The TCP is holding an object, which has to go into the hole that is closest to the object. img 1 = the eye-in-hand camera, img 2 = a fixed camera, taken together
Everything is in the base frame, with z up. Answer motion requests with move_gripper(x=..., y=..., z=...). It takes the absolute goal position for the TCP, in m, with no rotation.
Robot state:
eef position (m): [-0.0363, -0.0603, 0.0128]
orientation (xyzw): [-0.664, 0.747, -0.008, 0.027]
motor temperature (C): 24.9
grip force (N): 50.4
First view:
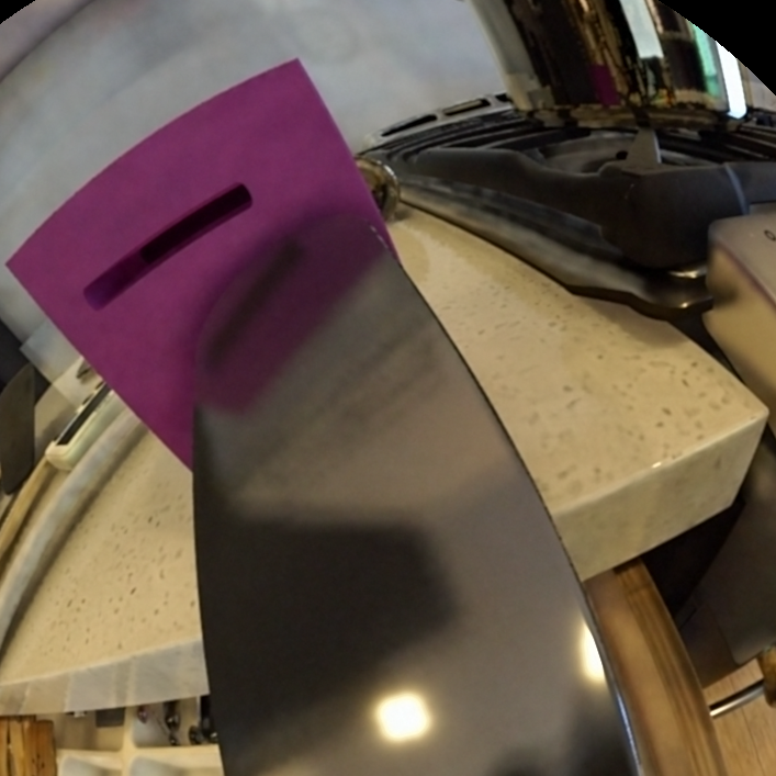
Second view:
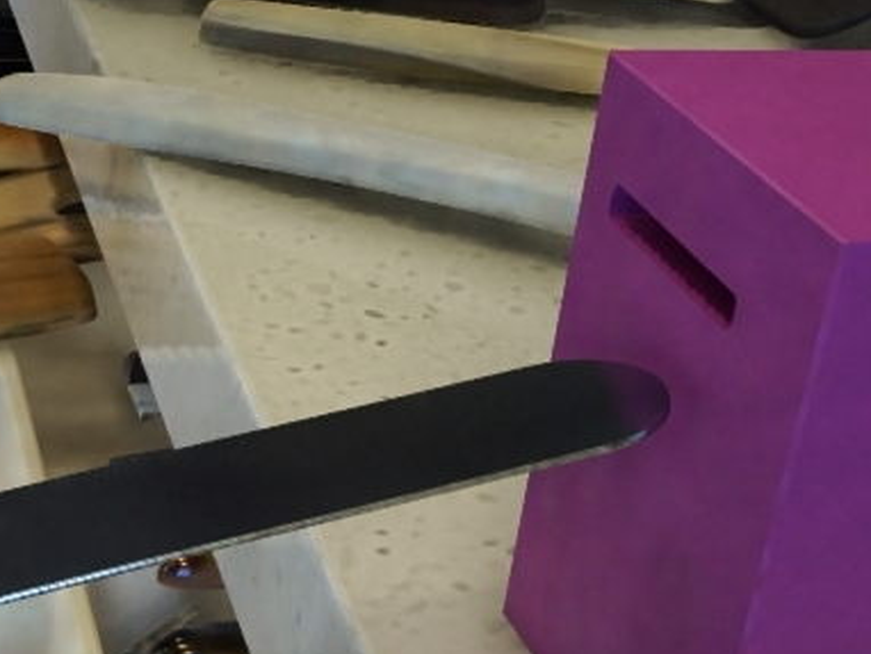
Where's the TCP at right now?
[-0.0363, -0.0603, 0.0128]
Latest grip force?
50.4 N
